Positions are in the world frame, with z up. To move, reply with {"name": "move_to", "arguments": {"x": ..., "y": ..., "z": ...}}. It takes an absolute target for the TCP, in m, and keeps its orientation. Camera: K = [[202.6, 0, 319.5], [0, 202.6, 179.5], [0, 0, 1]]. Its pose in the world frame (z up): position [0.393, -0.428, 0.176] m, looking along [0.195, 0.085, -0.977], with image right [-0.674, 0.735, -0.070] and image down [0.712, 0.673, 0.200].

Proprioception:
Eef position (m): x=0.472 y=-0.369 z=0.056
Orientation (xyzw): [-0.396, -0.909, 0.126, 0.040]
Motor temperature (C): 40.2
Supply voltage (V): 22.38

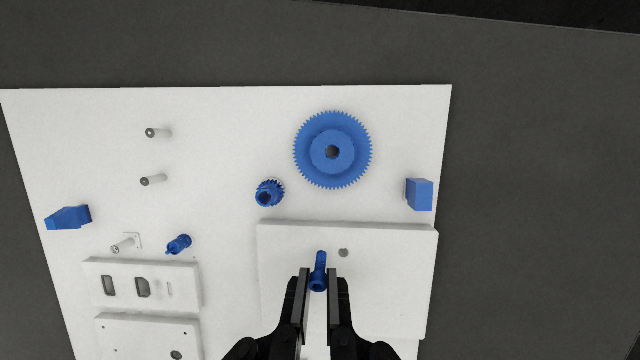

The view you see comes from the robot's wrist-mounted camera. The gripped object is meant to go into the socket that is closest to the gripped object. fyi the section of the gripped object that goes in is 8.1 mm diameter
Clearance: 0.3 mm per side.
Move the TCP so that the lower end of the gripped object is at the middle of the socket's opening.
{"name": "move_to", "arguments": {"x": 0.464, "y": -0.353, "z": 0.045}}
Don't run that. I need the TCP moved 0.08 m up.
{"name": "move_to", "arguments": {"x": 0.472, "y": -0.369, "z": 0.136}}
